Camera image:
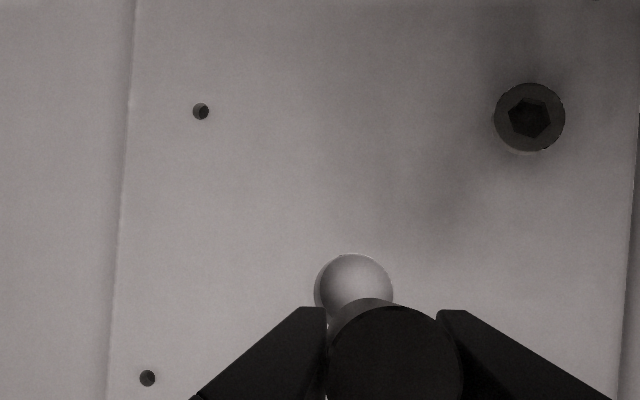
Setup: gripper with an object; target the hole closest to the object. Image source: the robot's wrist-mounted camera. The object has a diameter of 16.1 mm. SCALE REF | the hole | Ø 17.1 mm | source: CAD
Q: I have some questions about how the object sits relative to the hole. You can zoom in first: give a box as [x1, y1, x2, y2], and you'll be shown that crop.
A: [220, 120, 500, 400]
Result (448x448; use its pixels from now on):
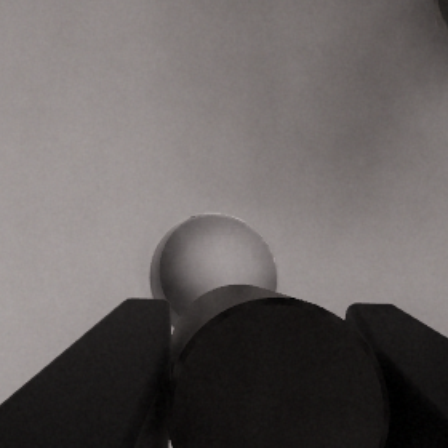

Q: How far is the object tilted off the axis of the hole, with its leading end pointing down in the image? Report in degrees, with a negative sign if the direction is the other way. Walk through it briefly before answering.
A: Leading end at (240, 356)
30 mm back along its center line: (259, 383)
If it were straight, that would be at (205, 417)
The difference has a component of 35.1 px up in the image
At about 11.41 px/mm, that's 35.1 / 11.41 = 3.1 mm
Its rear end leans asin(3.1 / 30) = 6° that way, so its leading end points down in the image
Answer: 6

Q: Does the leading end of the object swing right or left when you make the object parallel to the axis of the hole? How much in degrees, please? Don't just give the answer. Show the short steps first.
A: Leading end at (240, 356)
30 mm back along its center line: (259, 383)
If it were straight, that would be at (205, 417)
The difference has a component of 52.7 px right
At about 11.36 px/mm, that's 52.7 / 11.36 = 4.6 mm
Its rear end leans asin(4.6 / 30) = 9° that way, so its leading end points left
Answer: Right, 9°

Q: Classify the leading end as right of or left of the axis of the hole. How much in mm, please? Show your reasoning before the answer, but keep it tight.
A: Leading end at (240, 356), hole at (213, 277)
Gap along the axis ≈ 25.3 mm
Pushed straight in, it lands at (258, 321)
Its miss has a component of 45.9 px right
Scale that way ≈ 7.41 px/mm
Offset = 45.9 / 7.41 = 6.2 mm
Answer: Right, 6.2 mm

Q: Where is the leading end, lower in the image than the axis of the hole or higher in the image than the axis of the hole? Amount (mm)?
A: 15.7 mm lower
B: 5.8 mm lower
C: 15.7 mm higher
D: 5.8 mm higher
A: B

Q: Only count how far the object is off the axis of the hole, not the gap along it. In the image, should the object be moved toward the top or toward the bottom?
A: Top

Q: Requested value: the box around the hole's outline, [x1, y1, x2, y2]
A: [151, 214, 276, 341]

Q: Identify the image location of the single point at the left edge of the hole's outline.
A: (149, 276)

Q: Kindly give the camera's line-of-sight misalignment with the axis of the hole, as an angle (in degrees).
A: 10°

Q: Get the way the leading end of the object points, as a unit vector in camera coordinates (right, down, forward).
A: [0.01, 0.11, 0.99]

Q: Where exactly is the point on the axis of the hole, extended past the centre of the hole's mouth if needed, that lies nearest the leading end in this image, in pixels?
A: (185, 303)

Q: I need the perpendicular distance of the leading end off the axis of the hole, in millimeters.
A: 8.5 mm
